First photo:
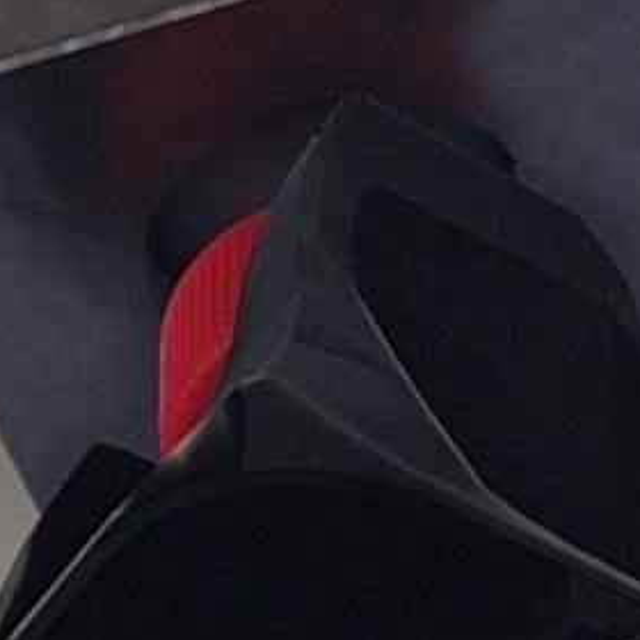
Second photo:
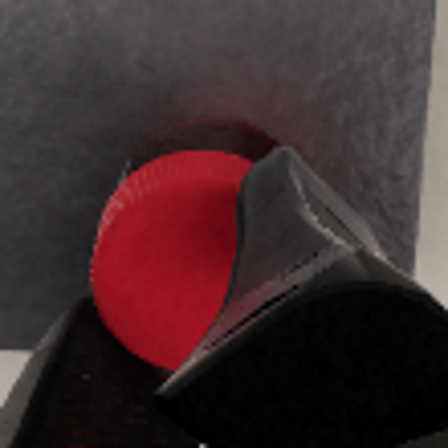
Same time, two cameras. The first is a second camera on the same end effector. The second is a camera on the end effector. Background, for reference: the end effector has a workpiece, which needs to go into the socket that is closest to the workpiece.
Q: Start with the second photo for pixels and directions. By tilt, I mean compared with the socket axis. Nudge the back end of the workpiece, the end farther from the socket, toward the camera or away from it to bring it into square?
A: Toward the camera

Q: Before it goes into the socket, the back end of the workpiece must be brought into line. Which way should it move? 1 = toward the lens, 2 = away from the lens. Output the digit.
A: 1

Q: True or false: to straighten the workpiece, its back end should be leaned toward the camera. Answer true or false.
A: true

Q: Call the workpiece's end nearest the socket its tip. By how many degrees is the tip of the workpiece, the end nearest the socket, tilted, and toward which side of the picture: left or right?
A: 7° to the left

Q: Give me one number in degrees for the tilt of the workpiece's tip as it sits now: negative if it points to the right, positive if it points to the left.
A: +7°
